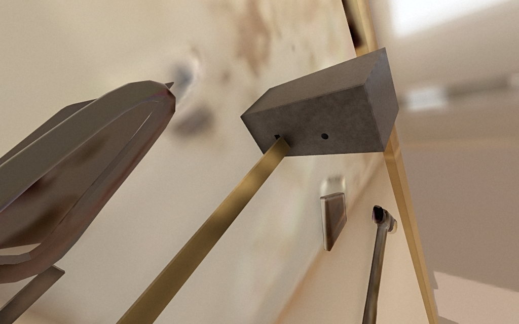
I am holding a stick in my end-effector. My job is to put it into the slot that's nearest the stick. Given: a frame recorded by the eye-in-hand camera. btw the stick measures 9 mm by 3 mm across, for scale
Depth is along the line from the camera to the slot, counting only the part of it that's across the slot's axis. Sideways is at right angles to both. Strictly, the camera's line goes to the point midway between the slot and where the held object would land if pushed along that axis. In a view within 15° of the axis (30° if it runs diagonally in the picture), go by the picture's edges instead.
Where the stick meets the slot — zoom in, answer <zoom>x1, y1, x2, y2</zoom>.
<zoom>210, 100, 310, 200</zoom>
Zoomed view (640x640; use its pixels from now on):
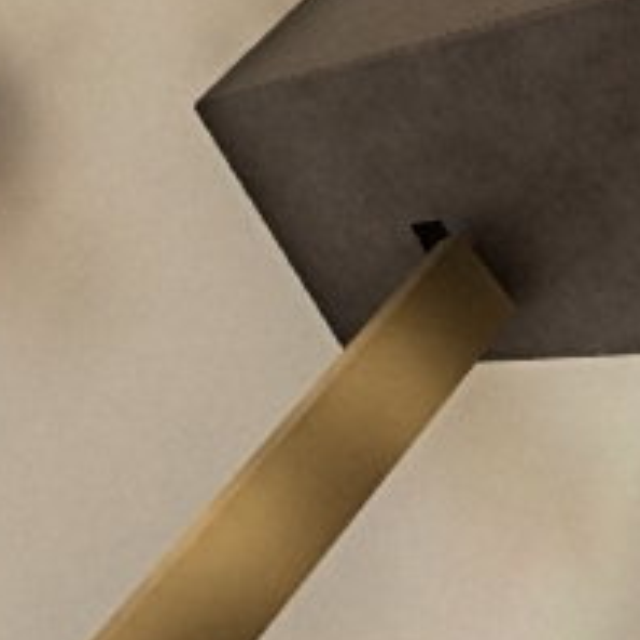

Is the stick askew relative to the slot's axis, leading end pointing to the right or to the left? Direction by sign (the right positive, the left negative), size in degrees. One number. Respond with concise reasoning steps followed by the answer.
Leading end at [478, 275]
30 mm back along its center line: [290, 502]
If it were straight, that would be at [302, 510]
The difference has a component of 14.2 px to the left
At about 12.65 px/mm, that's 14.2 / 12.65 = 1.1 mm
Its tail end leans asin(1.1 / 30) = 2° that way, so its leading end points to the right
Answer: 2

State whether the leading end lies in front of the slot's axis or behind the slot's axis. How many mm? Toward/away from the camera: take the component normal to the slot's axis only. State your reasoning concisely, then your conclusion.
Leading end at [478, 275], slot at [448, 264]
Gap along the axis ≈ 0.4 mm
Pushed straight in, it lands at [480, 273]
Its miss has a component of 12.6 px toward the viewer
Scale that way ≈ 7.15 px/mm
Offset = 12.6 / 7.15 = 1.8 mm
Answer: In front, 1.8 mm

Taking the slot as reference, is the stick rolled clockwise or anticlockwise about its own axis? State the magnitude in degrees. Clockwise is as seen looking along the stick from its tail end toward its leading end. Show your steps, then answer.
Across its leading end, its midline runs from [449, 237] to [507, 313]
Matched to the slot, that would run from [457, 235] to [498, 315]
So it's rolled about 13° anticlockwise
Answer: Anticlockwise, 13°

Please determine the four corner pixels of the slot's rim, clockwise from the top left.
[409, 224], [440, 219], [487, 304], [456, 307]

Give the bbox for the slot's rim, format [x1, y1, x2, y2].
[409, 219, 487, 307]

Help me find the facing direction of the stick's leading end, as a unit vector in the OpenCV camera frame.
[0.56, -0.64, 0.53]

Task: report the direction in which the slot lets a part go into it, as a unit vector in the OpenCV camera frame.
[0.53, -0.66, 0.54]

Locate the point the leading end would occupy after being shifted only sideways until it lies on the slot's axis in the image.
[446, 267]
